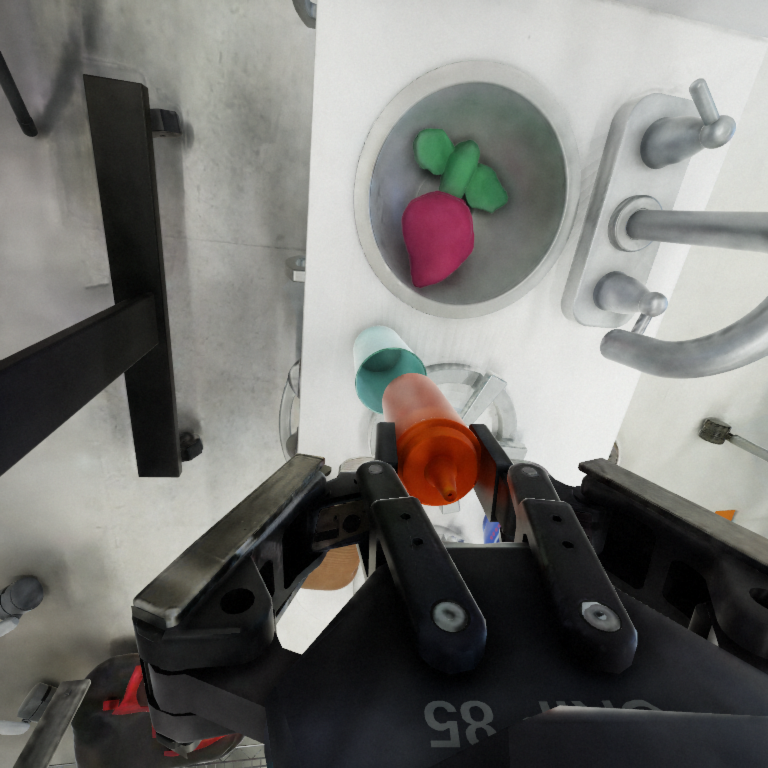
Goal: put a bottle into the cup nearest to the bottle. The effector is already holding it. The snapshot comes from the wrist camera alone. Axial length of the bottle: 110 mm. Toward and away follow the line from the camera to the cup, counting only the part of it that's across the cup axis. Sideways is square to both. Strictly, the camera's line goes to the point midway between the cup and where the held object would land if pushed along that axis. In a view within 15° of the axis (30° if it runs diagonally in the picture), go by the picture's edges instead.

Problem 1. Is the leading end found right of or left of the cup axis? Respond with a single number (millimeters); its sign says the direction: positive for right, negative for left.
6.4
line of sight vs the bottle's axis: 17 deg
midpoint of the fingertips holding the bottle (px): (429, 444)
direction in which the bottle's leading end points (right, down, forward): [-0.05, -0.23, 0.97]
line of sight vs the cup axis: 25 deg
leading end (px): (411, 401)
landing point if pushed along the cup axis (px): (401, 379)
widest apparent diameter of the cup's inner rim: 70 px
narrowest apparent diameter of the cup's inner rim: 63 px
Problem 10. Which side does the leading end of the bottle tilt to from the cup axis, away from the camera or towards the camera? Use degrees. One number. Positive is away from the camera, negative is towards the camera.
11
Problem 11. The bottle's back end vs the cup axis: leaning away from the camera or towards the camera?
towards
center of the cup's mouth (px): (391, 382)
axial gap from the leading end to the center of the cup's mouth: 32.2 mm
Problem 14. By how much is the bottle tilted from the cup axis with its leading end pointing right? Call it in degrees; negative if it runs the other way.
1
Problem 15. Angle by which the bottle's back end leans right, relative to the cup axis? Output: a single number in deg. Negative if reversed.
-1
